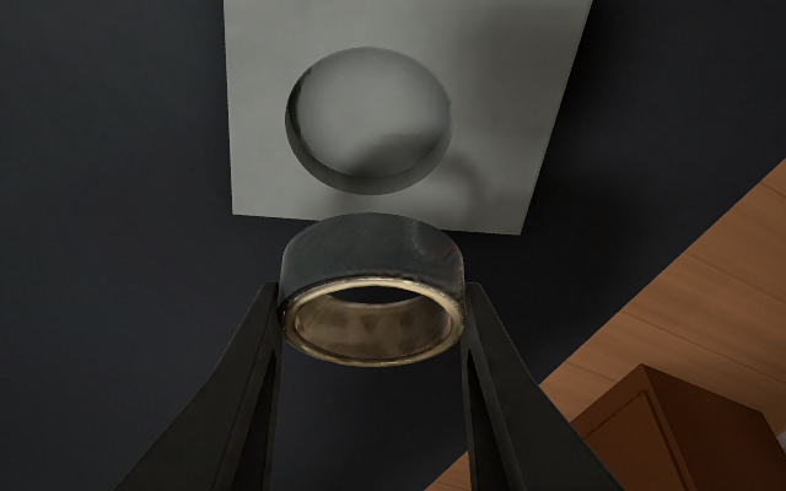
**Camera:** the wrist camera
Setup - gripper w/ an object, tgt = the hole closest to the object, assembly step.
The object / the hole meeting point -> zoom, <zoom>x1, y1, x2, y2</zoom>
<zoom>110, 20, 550, 460</zoom>
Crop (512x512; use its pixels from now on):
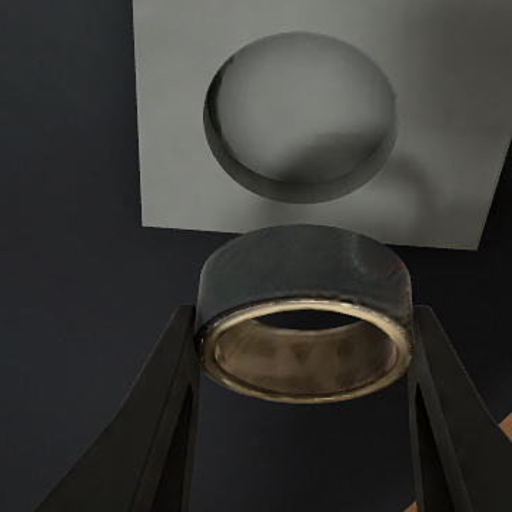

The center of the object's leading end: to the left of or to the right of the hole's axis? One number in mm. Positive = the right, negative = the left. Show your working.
Leading end at [306, 288], hole at [301, 124]
Gap along the axis ≈ 40.3 mm
Pushed straight in, it lands at [303, 185]
Its miss has a component of 0.9 px to the right
Scale that way ≈ 4.01 px/mm
Offset = 0.9 / 4.01 = 0.2 mm
=> 0.2

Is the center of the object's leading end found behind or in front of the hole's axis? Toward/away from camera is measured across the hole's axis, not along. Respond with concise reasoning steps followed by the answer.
Leading end at [306, 288], hole at [301, 124]
Gap along the axis ≈ 40.3 mm
Pushed straight in, it lands at [303, 185]
Its miss has a component of 60.4 px away from the viewer
Scale that way ≈ 3.45 px/mm
Offset = 60.4 / 3.45 = 17.5 mm
=> Behind

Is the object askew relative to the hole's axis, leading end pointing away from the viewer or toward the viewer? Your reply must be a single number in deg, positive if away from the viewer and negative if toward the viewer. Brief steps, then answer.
Leading end at [306, 288]
10 mm back along its center line: [305, 328]
If it were straight, that would be at [306, 320]
The difference has a component of 9.0 px away from the viewer
At about 3.47 px/mm, that's 9.0 / 3.47 = 2.6 mm
Its rear end leans asin(2.6 / 10) = 15° that way, so its leading end points toward the viewer
=> -15
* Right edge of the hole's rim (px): [399, 123]
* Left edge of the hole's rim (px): [203, 126]
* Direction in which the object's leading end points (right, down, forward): [-0.01, -0.81, 0.58]
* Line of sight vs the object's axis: 56°
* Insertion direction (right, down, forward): [-0.04, -0.63, 0.77]
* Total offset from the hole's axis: 17.5 mm
